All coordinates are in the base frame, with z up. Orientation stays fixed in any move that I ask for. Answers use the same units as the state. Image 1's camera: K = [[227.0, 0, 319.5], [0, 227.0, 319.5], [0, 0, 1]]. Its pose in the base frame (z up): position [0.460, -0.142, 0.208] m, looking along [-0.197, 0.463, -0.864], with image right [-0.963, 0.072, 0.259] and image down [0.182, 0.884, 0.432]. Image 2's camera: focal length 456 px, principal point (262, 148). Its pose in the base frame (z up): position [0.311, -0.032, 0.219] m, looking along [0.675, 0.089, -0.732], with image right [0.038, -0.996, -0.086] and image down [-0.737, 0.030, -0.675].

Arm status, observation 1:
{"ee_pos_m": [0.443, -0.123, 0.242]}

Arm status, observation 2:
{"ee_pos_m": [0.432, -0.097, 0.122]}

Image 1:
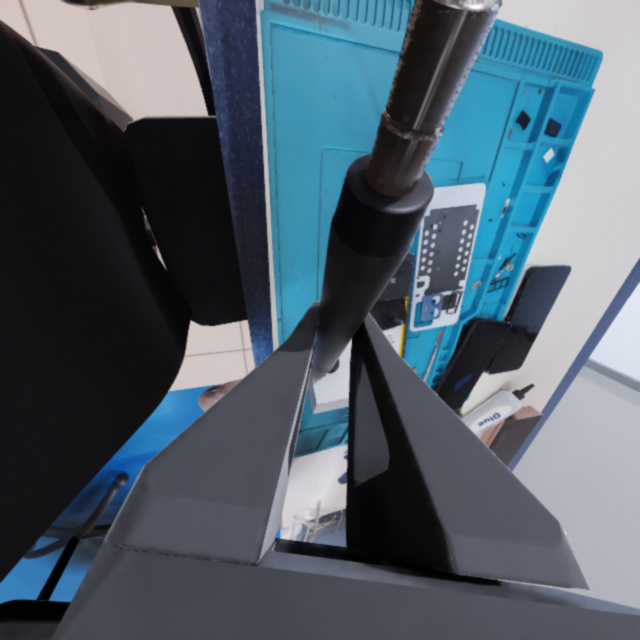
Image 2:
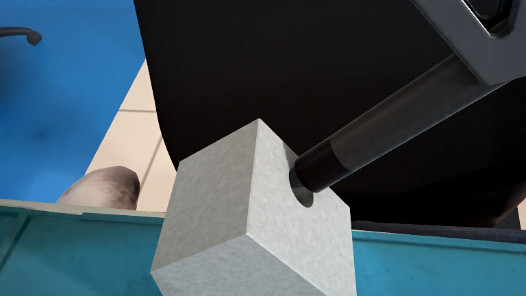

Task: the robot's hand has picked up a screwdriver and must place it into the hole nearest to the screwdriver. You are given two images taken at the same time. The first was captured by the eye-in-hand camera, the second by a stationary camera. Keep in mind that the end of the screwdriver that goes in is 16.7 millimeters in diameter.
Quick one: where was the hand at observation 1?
[0.443, -0.123, 0.242]
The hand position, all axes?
[0.432, -0.097, 0.122]
